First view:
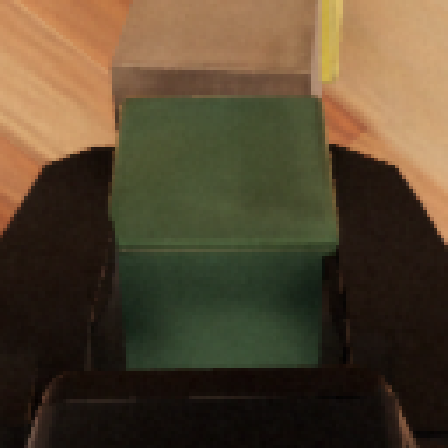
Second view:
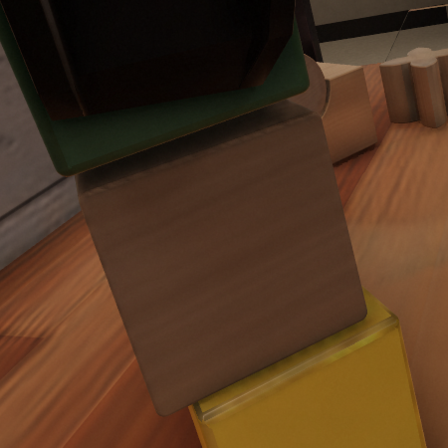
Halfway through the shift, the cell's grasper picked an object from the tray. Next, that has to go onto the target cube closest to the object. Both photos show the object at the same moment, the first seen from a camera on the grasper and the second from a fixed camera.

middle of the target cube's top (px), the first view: [213, 148]
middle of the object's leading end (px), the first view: [222, 169]
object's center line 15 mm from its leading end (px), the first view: [223, 247]
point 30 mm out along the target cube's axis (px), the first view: [182, 303]
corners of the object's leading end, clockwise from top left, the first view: [120, 92], [323, 91], [317, 240], [129, 241]
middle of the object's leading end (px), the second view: [170, 98]
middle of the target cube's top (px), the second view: [179, 123]
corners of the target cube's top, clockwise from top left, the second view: [65, 134], [245, 77], [321, 109], [74, 196]
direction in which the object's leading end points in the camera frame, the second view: [0.21, 0.89, 0.40]
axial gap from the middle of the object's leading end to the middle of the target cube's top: 4.0 mm
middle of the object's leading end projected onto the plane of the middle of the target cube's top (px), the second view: [179, 127]
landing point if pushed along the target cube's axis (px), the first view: [226, 151]
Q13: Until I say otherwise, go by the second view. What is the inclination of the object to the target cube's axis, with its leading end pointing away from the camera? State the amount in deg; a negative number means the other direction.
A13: 7
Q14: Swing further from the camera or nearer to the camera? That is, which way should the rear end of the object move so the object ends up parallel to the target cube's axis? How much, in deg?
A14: 7° further
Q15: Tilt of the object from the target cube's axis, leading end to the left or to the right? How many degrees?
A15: 1° right
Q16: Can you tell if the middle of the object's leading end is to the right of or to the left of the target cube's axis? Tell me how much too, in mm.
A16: 0.2 mm left
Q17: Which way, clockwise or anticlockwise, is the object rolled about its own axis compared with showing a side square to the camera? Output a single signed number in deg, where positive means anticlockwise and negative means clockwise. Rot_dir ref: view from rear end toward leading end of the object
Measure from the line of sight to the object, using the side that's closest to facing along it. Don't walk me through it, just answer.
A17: 5
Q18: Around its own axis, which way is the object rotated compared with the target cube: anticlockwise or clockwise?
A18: clockwise
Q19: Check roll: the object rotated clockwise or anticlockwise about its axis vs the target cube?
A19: clockwise
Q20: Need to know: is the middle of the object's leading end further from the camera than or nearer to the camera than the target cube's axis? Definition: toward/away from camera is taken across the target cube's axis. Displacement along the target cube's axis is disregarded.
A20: nearer
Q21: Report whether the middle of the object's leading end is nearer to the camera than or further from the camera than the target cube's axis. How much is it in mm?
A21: 2.0 mm nearer
